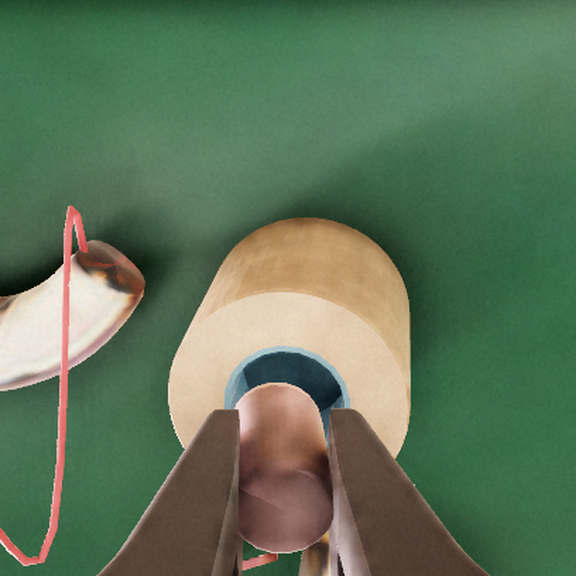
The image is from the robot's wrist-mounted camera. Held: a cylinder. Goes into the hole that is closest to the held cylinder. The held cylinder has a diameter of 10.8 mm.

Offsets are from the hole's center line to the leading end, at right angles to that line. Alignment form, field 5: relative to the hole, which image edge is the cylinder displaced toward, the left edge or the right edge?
Left edge
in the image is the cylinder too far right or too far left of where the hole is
too far left
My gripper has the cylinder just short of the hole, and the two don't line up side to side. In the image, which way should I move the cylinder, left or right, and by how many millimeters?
Right, 0.9 mm
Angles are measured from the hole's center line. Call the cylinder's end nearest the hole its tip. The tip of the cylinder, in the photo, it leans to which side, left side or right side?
left
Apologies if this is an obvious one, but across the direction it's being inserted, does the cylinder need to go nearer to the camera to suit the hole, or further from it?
further
